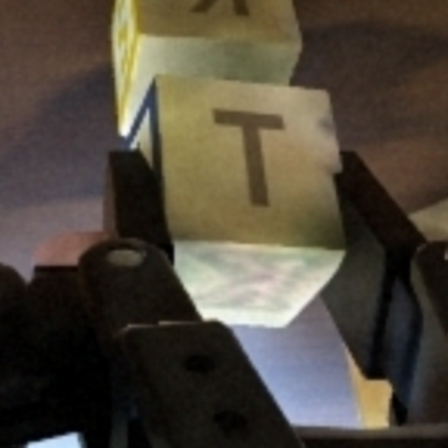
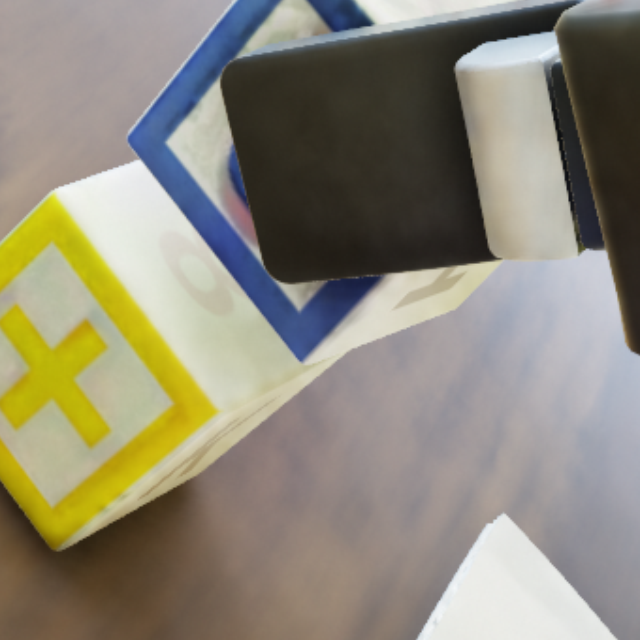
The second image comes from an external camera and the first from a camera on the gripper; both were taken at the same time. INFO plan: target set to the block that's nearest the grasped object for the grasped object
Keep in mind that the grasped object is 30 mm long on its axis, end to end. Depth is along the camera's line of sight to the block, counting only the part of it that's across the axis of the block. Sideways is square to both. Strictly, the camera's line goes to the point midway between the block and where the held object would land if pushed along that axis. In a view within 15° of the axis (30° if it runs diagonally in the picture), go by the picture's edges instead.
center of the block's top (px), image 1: [206, 94]
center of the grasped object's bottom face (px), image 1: [214, 129]
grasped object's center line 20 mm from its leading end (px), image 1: [225, 229]
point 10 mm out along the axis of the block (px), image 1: [212, 136]
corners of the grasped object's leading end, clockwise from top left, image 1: [154, 68], [330, 88], [265, 180], [111, 165]
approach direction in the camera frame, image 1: [-0.01, -0.78, 0.62]
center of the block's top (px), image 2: [214, 266]
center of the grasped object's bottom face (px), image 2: [292, 228]
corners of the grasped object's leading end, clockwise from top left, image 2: [116, 137], [286, 102], [457, 314], [299, 371]
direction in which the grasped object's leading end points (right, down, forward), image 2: [-0.56, 0.61, 0.56]
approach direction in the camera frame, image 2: [-0.62, 0.54, 0.57]
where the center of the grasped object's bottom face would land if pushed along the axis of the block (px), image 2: [229, 285]
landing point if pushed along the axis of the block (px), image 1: [208, 85]
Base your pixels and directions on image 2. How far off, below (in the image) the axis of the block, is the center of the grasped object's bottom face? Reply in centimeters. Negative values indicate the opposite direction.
+0.25
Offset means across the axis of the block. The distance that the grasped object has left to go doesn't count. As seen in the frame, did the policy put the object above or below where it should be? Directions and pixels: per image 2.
Below
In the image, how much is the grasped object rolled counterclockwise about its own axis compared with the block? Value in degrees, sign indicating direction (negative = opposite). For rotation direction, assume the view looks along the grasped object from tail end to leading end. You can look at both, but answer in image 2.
-6
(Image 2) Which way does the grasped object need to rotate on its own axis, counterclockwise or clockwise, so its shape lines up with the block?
counterclockwise
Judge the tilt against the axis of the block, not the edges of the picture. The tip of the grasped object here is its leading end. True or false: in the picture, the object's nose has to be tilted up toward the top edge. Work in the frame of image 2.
True
